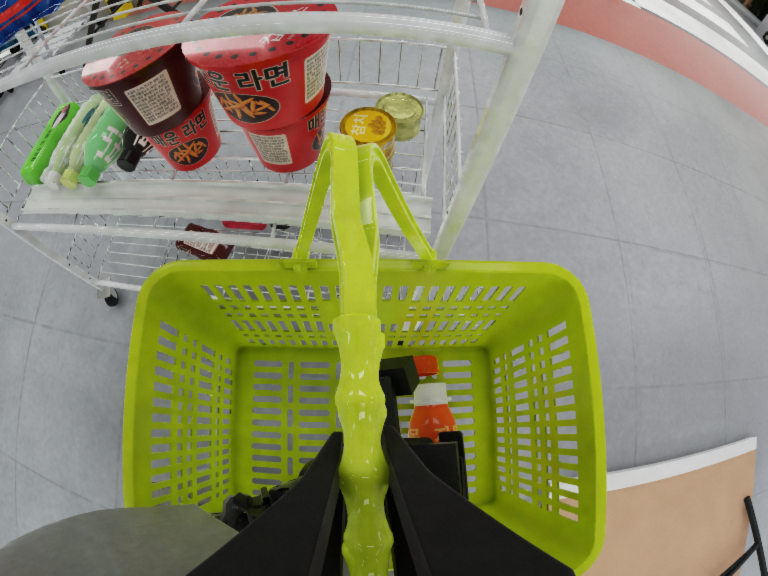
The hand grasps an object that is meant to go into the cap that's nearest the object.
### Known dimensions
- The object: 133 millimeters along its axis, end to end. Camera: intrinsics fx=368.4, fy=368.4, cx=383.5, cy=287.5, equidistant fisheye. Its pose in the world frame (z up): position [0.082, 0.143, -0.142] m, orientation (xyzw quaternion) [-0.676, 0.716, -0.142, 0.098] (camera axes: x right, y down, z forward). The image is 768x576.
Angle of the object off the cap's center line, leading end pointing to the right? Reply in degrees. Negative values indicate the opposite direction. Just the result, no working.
1

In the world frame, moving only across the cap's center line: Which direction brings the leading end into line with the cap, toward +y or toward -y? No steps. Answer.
+y

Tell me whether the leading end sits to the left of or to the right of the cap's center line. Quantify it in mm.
right, 8.3 mm

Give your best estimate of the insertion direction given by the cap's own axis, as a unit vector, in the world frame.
[1.00, 0.00, -0.01]

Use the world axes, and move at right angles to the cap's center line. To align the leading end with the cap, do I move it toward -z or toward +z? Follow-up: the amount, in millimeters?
Unclear from this view: probably between 7.0 mm -z and 16.0 mm +z. A closer look or another angle would help.

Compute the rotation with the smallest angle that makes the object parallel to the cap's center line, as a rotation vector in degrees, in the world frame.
[0, 1, 1]

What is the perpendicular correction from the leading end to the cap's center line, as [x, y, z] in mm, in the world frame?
[0.0, 8.1, -1.6]
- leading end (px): (429, 384)
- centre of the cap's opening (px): (420, 374)
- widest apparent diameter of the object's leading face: 32 px
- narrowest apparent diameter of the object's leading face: 2 px
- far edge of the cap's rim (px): (421, 376)
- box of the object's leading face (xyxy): [413, 382, 445, 386]
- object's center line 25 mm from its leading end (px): (431, 407)
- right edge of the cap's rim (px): (437, 373)
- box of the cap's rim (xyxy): [403, 372, 437, 377]
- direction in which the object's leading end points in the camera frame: [-0.05, -0.94, 0.33]
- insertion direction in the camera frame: [-0.07, -0.94, 0.34]
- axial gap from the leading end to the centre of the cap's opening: 10.9 mm
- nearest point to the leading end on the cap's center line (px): (421, 385)
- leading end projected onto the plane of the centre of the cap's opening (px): (428, 374)
